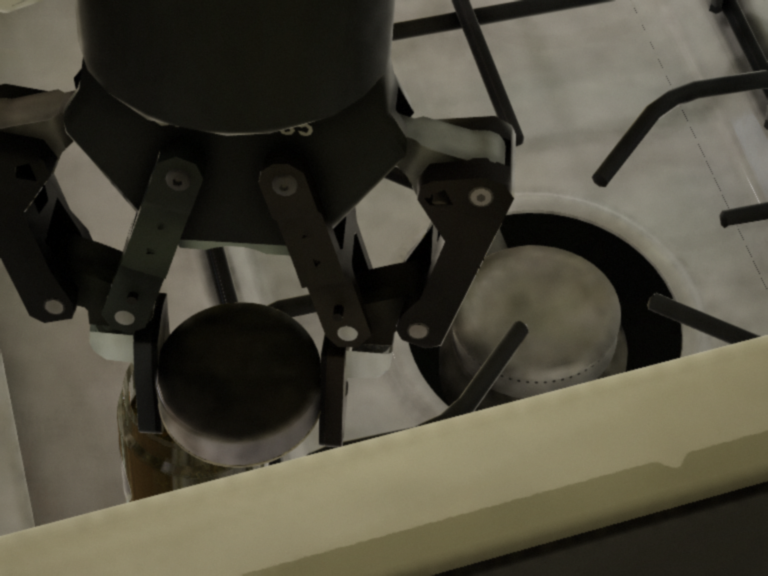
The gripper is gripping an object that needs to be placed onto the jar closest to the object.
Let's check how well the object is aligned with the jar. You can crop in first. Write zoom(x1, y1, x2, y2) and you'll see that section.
zoom(0, 206, 370, 576)
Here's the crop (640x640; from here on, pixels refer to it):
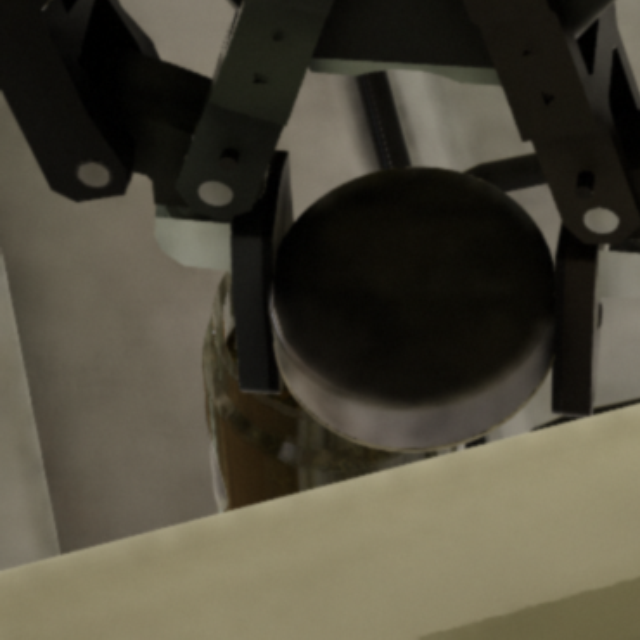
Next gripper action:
Tilt the object's top 3.8° right, pivoting on its bottom. Move the object 14 mm left and 15 mm farther from the camera. Then guide it straight on.
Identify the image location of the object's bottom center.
[417, 328]
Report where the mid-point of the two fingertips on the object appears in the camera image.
[422, 376]
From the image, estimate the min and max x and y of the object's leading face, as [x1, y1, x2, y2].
[274, 207, 560, 454]
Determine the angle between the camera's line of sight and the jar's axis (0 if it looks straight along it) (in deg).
31.0°
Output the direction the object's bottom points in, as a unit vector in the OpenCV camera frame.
[0.01, 0.56, 0.83]
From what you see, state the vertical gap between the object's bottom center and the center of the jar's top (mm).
21 mm
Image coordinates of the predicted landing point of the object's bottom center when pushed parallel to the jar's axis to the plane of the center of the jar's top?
[417, 393]
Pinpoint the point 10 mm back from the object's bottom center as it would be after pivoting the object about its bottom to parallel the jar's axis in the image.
[416, 295]
